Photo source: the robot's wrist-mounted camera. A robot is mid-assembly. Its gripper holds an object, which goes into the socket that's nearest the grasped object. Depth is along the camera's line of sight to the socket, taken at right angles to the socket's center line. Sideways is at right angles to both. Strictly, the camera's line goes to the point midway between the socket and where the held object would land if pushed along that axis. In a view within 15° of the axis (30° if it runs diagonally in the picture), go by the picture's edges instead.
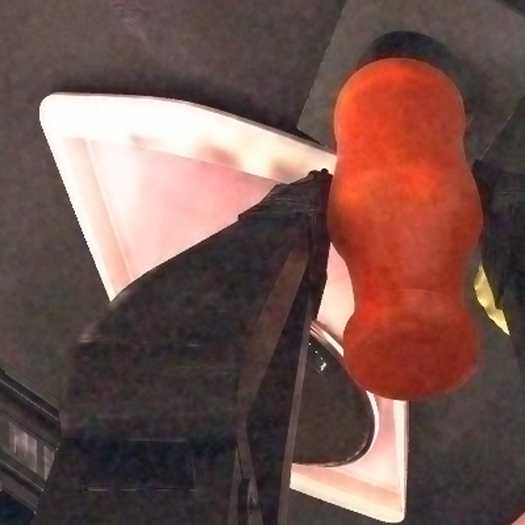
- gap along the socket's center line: 9.1 mm
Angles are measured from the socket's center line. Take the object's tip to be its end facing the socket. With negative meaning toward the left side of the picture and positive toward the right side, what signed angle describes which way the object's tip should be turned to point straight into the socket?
+20°
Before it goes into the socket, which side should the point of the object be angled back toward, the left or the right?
It should be angled back toward the right.
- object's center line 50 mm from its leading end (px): (407, 255)
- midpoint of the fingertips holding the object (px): (400, 176)
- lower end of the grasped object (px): (398, 110)
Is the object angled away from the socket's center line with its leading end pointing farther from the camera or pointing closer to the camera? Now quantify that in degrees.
farther, 13°
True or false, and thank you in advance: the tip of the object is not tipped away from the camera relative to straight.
False
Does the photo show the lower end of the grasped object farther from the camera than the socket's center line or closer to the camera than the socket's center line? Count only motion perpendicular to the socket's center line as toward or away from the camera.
farther
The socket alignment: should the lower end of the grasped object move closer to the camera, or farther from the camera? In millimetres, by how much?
closer, 0.7 mm
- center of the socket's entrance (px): (414, 90)
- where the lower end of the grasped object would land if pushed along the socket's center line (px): (412, 92)
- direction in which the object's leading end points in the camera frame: [0.04, -0.61, 0.79]
